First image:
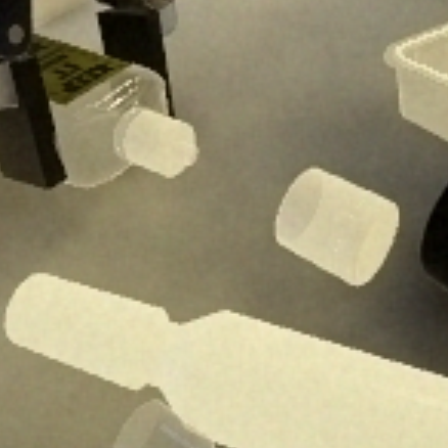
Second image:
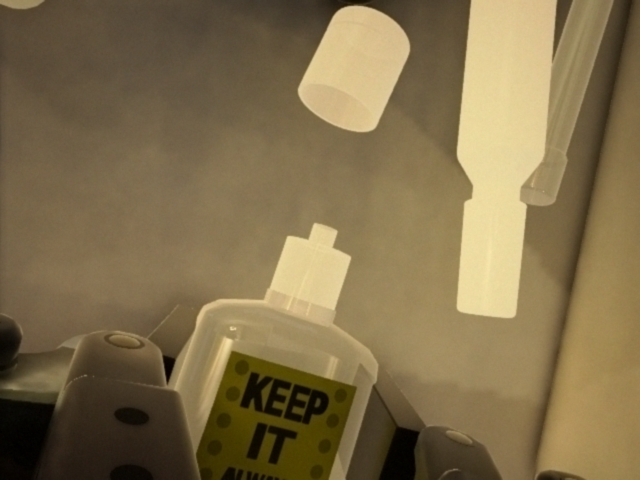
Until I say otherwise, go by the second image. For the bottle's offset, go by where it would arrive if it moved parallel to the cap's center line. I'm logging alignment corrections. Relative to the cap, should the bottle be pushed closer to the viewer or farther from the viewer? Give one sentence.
It should be pushed farther from the viewer.
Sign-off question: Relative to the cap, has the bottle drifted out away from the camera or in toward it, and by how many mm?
In toward the camera, 6 mm
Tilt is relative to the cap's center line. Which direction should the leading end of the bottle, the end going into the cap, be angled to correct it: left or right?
right
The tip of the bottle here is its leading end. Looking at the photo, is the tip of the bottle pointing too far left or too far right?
It's pointing too far left.
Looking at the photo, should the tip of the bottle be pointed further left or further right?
It should be pointed further right.
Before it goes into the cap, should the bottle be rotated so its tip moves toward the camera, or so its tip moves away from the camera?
It should be rotated so its tip moves away from the camera.
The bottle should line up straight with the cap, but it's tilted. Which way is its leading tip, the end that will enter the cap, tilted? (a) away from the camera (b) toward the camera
b
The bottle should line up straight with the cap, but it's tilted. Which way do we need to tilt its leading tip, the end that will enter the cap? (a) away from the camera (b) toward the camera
a
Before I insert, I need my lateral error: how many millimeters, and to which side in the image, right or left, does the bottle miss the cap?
10 mm, right
